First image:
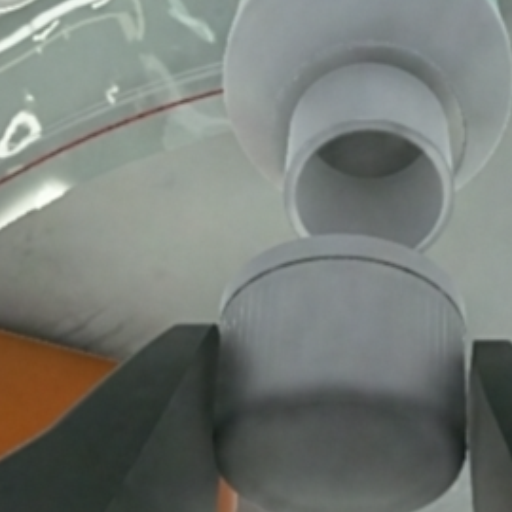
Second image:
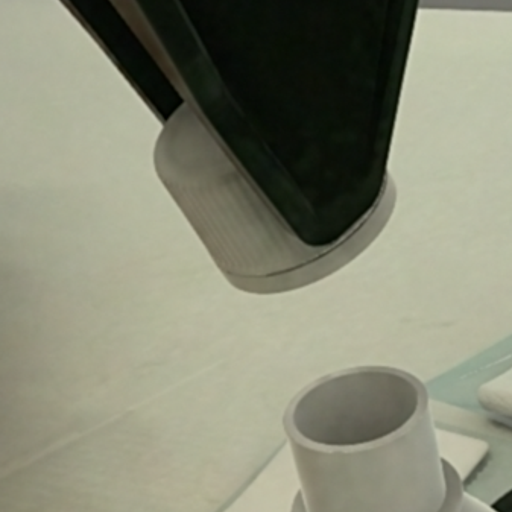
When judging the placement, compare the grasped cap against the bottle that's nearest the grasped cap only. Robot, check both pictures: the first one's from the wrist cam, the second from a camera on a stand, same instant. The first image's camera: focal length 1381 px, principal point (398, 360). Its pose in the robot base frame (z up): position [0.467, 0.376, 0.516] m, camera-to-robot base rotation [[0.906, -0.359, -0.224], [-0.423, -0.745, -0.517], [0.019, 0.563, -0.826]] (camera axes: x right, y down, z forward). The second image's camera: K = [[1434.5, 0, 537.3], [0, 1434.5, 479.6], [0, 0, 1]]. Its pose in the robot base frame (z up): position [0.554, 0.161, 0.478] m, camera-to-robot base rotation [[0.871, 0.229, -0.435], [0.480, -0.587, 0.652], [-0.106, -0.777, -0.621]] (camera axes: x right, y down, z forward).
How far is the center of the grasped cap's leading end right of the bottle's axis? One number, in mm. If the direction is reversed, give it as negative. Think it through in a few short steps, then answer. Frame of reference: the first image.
Leading end at (343, 317), bottle at (369, 197)
Gap along the axis ≈ 30.4 mm
Pushed straight on, it lands at (346, 195)
Its miss has a component of 22.8 px left
Scale that way ≈ 7.5 px/mm
Offset = 22.8 / 7.5 = 3.0 mm
=> -3.0

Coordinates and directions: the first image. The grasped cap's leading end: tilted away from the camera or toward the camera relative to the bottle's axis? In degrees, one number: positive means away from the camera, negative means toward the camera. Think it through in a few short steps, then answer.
If it were straight, the grasped cap would be seen about 32° from end-on
It's seen about 50° from end-on
Its tail end leans 50 - 32 = 18° away from the camera, so its leading end points toward the camera
=> -18
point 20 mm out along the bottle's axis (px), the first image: (369, 273)
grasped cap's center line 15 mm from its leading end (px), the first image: (340, 423)
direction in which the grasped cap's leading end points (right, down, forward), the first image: [0.00, -0.78, 0.62]
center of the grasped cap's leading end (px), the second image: (308, 225)
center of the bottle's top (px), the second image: (355, 406)
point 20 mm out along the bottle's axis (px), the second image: (330, 296)
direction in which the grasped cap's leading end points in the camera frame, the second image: [0.35, 0.62, 0.70]
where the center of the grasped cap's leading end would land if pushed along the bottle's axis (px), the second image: (347, 397)

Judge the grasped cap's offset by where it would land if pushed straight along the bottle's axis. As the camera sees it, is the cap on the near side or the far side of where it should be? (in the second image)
the far side
